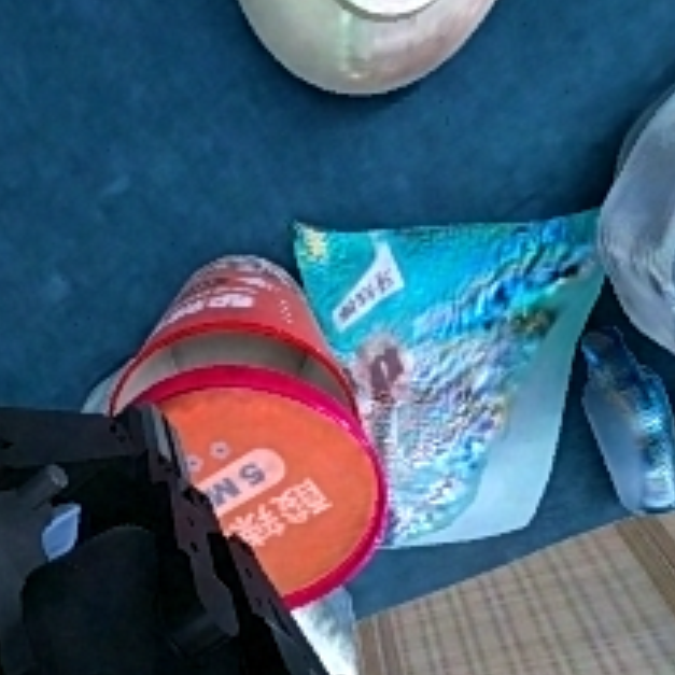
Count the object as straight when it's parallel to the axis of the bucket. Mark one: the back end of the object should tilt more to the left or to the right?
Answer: left

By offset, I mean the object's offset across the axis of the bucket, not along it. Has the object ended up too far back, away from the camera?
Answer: Yes

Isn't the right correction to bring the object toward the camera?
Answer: Yes

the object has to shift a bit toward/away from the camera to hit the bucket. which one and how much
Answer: toward, 8 mm

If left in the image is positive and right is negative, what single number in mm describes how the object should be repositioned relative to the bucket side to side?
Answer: +3 mm

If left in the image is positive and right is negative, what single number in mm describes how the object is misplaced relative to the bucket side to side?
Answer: -3 mm
